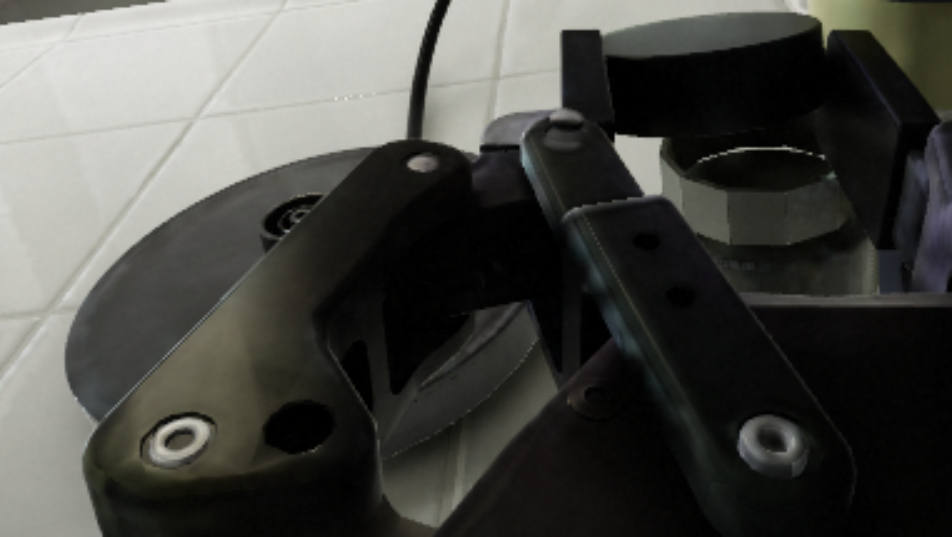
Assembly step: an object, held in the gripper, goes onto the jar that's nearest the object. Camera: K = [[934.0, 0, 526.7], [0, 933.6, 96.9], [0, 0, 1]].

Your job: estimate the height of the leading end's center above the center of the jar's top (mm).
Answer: 9.3
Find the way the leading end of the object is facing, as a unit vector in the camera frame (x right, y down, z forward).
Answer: [0.14, 0.97, 0.21]
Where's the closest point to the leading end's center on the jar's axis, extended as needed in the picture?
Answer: [757, 97]
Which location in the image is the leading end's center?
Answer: [704, 106]
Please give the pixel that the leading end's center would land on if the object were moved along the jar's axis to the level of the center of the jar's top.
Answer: [708, 149]
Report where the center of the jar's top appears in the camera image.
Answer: [759, 140]
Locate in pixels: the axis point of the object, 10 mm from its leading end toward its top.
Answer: [699, 54]
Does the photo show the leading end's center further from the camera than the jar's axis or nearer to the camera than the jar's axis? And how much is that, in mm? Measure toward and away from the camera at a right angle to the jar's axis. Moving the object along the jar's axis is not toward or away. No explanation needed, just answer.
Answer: 2.7 mm nearer
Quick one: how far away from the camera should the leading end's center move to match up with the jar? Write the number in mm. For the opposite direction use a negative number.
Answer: +2.7
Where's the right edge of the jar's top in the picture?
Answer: [865, 134]
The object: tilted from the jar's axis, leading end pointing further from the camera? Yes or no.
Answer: no
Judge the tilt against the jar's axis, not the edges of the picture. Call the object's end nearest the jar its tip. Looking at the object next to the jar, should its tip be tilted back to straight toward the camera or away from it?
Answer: Its tip should be tilted back away from the camera.
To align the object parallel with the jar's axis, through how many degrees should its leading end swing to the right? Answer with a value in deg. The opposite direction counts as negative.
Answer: -2
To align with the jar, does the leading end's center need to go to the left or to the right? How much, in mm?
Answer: 9.8 mm right
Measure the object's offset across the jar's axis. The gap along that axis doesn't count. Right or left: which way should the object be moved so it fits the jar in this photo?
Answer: right
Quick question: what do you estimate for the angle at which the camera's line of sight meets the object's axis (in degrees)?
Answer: 76
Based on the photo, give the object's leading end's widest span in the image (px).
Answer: 241
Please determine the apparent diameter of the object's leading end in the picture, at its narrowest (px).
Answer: 56
